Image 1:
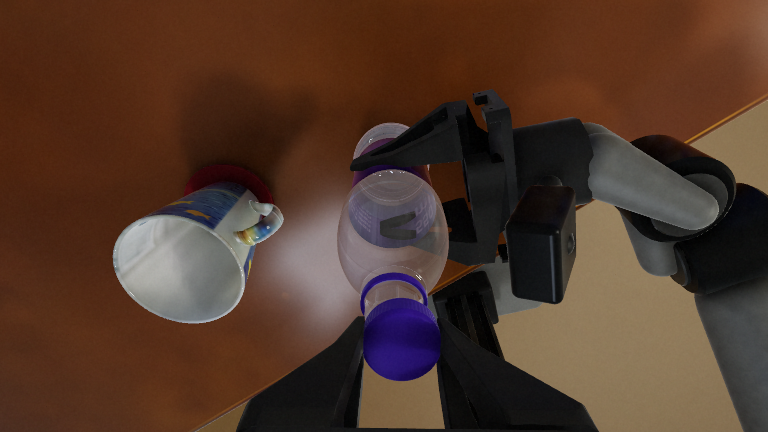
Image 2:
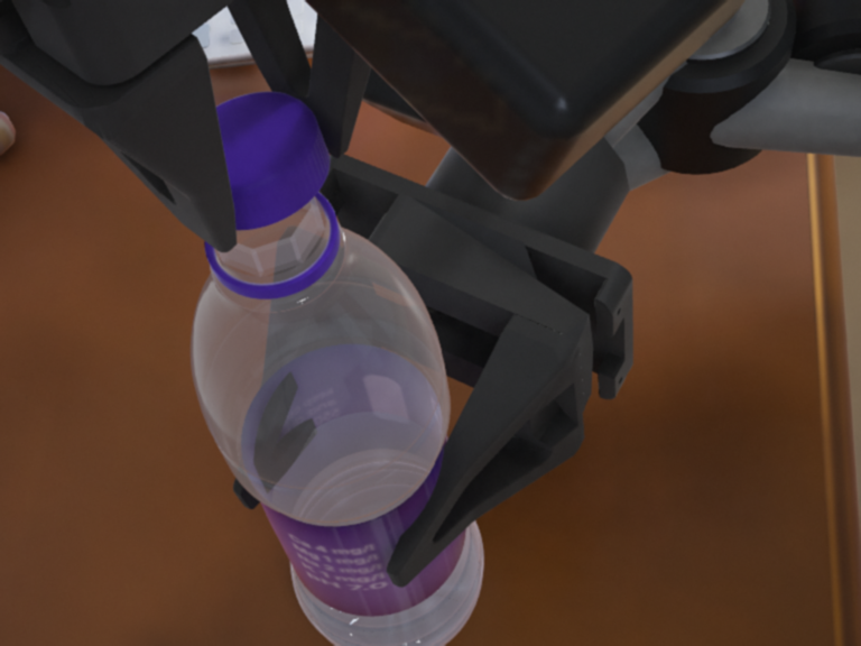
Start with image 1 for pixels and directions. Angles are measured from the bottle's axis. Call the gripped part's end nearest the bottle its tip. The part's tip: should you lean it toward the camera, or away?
toward
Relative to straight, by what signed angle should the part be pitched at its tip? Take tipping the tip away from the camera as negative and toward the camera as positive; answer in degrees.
+12°
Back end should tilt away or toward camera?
away
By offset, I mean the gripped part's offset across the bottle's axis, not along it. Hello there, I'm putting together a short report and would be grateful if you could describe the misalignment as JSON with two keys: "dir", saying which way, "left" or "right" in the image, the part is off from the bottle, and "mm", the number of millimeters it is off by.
{"dir": "right", "mm": 2.5}
